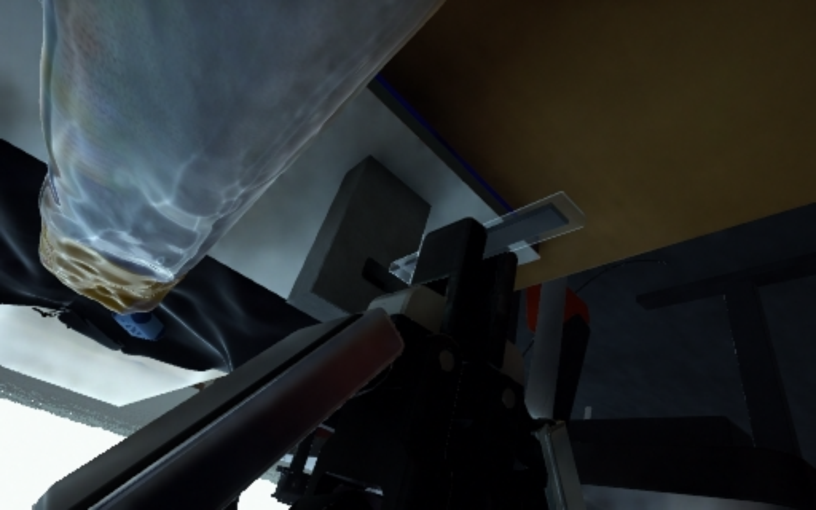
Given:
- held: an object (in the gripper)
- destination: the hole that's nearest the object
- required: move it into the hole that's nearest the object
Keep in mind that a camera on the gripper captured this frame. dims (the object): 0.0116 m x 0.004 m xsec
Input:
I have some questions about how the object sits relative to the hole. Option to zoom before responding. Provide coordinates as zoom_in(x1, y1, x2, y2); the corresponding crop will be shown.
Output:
zoom_in(320, 210, 480, 370)
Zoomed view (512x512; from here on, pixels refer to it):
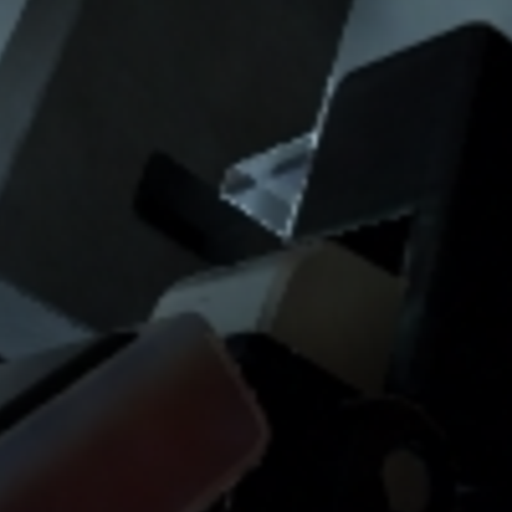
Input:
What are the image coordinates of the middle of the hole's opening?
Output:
(194, 213)
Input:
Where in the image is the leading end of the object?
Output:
(258, 206)
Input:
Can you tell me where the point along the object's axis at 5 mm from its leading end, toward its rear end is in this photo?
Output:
(286, 195)
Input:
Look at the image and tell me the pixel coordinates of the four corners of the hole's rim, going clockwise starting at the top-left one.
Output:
(152, 145), (255, 216), (235, 281), (128, 211)
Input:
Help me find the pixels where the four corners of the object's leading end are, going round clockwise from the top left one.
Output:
(225, 166), (298, 216), (290, 245), (215, 195)
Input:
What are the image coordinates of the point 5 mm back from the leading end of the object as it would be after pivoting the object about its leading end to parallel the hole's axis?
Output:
(286, 195)
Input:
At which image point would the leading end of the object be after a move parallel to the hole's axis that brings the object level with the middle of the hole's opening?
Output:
(186, 234)
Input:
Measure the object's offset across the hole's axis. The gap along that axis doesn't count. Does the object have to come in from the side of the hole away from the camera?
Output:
No
